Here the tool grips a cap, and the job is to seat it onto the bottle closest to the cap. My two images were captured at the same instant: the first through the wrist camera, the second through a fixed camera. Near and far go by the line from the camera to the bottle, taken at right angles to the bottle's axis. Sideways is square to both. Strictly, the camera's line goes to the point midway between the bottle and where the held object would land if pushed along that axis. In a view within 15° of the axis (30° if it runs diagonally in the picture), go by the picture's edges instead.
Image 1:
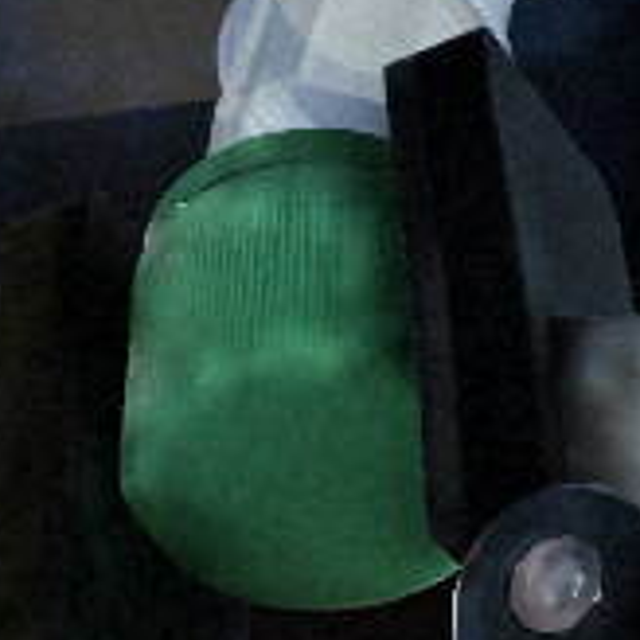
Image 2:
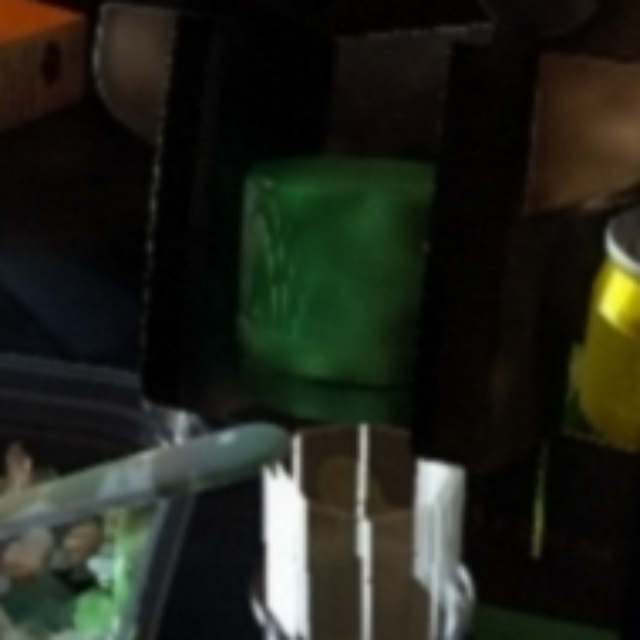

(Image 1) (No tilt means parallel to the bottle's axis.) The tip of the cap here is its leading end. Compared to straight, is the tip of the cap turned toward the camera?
Yes
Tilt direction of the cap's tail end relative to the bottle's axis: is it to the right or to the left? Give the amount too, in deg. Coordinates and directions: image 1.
10° right
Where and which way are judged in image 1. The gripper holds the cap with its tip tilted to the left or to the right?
The tip is tilted to the left.
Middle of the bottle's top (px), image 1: [331, 181]
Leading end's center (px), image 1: [318, 259]
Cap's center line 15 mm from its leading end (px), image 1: [317, 420]
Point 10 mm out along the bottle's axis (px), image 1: [308, 266]
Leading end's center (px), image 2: [364, 386]
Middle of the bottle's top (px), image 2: [365, 469]
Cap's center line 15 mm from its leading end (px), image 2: [369, 235]
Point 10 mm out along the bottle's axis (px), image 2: [369, 380]
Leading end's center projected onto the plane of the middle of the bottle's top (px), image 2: [361, 466]
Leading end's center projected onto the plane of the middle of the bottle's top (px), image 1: [339, 181]
